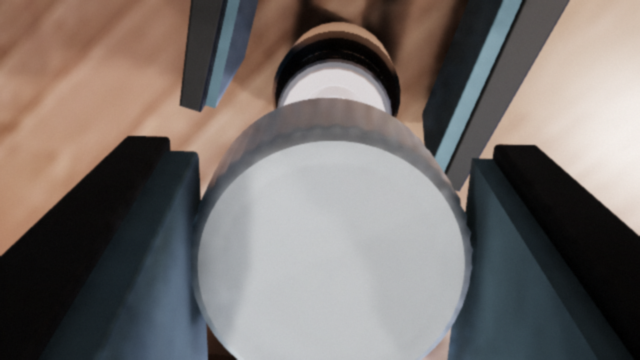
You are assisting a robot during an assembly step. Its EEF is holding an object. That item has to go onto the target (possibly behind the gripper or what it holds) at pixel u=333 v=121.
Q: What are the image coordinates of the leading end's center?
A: [327, 214]

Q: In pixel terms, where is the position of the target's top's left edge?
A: [280, 121]

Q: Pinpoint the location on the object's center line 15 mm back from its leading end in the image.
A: [331, 266]

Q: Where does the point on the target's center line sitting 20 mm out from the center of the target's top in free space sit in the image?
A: [330, 153]

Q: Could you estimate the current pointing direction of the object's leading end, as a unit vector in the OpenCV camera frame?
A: [-0.02, -0.27, 0.96]

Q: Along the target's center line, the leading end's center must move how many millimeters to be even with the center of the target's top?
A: Unclear from nearly end-on: roughly 26 to 38 mm. A look from the side would help.

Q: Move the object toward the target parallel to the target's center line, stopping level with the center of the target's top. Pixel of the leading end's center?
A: [333, 143]

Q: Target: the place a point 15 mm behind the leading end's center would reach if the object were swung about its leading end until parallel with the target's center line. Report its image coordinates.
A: [322, 270]

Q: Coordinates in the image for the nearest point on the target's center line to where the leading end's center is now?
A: [326, 184]

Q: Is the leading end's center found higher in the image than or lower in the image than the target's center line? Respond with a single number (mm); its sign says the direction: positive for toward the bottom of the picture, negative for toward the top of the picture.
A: 3.6

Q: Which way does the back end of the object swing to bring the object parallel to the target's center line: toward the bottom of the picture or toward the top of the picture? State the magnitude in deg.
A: down, 1°

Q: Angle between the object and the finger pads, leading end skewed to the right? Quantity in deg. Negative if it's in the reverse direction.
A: 0
